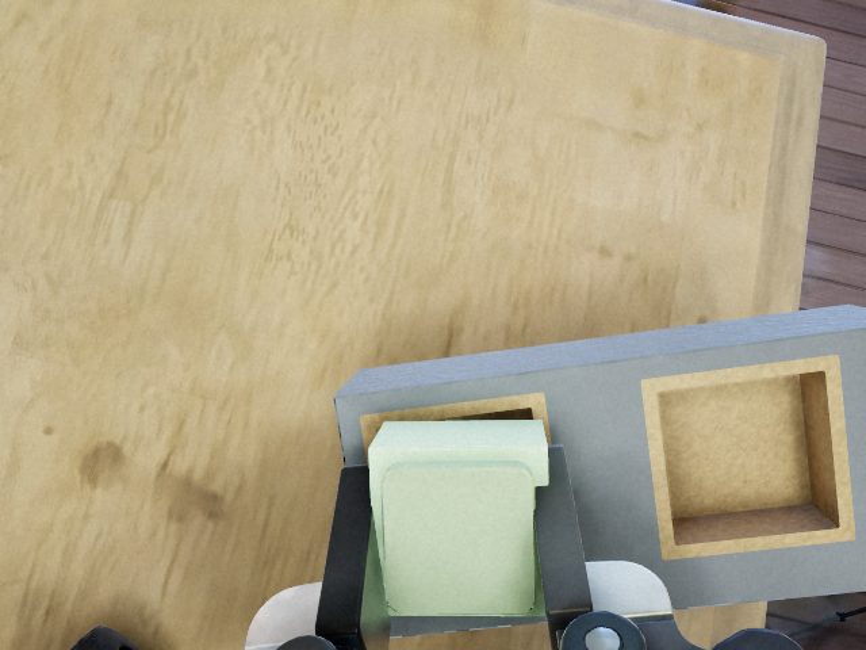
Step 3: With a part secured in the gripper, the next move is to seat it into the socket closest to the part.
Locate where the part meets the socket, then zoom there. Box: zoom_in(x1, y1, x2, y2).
zoom_in(300, 350, 600, 650)
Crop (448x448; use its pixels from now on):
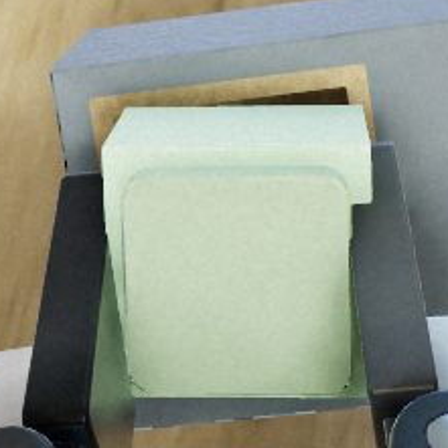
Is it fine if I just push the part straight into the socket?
No. Roll the part 6.5° counterclockwise, as seen from its tail end. Then guide it straight in.
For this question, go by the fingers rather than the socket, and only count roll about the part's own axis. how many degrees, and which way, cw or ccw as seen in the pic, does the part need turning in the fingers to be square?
5.8° ccw
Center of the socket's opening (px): [245, 214]
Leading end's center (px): [246, 219]
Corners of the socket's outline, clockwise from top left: [111, 115], [347, 86], [378, 312], [147, 337]
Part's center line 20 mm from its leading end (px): [238, 275]
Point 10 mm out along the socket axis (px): [241, 240]
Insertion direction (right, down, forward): [0.08, -0.13, 0.99]
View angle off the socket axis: 19.4°
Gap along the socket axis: 2.8 mm
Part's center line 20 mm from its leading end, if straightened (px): [239, 276]
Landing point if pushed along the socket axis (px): [246, 212]
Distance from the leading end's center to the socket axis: 0.3 mm
